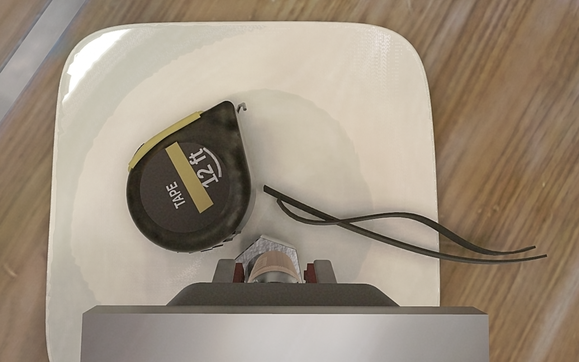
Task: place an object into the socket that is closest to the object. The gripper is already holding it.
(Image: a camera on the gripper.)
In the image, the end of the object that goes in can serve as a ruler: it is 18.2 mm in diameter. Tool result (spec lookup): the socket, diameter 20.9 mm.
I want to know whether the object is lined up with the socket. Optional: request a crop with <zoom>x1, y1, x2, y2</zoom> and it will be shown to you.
<zoom>220, 210, 330, 320</zoom>
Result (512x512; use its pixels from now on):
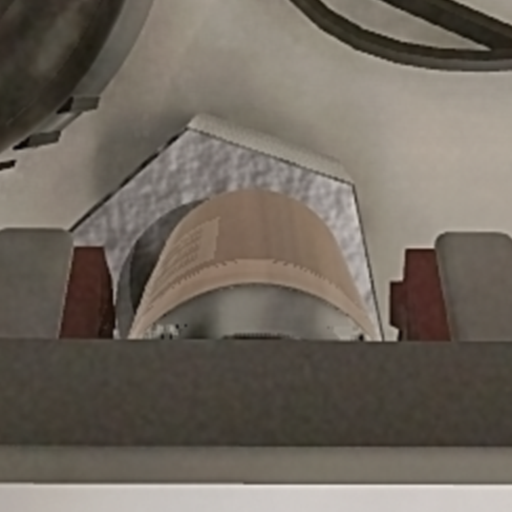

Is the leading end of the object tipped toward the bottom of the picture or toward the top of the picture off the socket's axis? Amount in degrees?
1° up

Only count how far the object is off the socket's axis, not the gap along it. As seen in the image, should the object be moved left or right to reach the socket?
Left

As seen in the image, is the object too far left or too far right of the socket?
Too far right

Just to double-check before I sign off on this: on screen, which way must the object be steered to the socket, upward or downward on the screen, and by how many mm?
Downward, 3.2 mm

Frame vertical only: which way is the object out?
Toward the top

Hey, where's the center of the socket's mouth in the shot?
(220, 304)

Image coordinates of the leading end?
(251, 283)

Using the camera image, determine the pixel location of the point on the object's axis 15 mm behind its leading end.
(252, 311)

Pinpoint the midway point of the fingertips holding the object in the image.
(252, 345)

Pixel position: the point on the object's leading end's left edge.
(156, 284)

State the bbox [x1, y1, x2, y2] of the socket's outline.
[115, 197, 325, 411]

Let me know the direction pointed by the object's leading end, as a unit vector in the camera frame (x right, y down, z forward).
[-0.04, 0.08, 1.00]

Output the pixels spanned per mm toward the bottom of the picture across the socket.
10.3

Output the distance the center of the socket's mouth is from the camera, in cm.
18.1 cm

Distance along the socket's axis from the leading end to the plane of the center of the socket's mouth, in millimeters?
Can't tell exactly from nearly end-on: roughly 0 to 13 mm. A side view would settle it.

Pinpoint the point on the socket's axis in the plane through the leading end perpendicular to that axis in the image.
(218, 318)

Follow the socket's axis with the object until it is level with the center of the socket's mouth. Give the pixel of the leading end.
(252, 271)
